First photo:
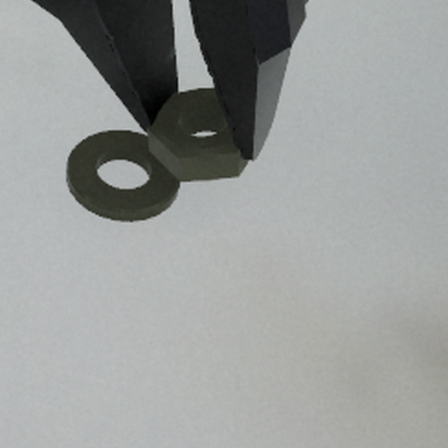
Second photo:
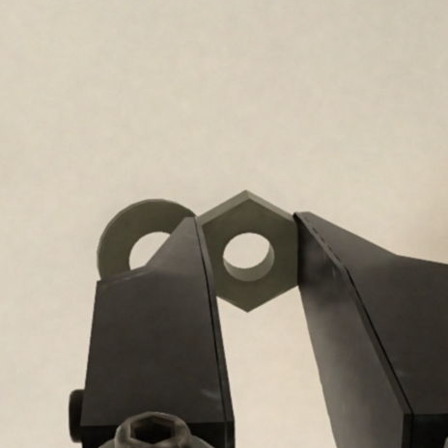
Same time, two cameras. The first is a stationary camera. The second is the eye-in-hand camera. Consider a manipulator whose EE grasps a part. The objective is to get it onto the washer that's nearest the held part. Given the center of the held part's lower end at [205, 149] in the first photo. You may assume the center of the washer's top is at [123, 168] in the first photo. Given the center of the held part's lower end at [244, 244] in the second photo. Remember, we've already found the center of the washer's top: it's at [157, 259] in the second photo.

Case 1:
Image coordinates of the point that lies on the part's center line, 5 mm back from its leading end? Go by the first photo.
[203, 125]
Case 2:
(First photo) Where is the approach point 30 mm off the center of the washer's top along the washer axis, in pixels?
[144, 19]
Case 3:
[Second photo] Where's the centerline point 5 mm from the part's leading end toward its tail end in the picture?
[247, 255]
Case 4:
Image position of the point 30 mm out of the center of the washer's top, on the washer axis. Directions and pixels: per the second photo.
[211, 321]
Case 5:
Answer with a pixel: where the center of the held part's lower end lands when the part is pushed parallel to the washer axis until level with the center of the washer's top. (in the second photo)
[229, 232]
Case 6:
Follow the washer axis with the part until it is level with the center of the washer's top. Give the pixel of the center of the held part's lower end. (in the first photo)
[198, 184]
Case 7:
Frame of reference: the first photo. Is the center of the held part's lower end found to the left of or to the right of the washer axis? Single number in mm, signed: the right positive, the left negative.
+11.4
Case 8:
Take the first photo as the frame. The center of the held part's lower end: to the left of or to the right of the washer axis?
right
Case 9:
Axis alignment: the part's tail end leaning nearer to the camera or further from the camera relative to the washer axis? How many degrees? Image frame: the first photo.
1° further
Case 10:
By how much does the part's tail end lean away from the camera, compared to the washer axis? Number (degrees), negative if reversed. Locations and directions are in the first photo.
+1
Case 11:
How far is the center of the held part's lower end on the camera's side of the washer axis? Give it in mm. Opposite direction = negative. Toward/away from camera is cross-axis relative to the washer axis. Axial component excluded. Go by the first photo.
+0.4
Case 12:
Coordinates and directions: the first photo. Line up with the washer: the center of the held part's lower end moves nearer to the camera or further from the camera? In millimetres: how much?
0.4 mm further
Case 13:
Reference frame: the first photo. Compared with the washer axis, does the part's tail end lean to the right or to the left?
left
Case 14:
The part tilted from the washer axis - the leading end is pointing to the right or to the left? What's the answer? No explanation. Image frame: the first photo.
right
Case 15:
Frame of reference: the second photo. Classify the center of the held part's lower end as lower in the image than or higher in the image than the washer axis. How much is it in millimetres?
3.7 mm higher
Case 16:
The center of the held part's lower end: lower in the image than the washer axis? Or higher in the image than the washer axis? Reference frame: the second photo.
higher
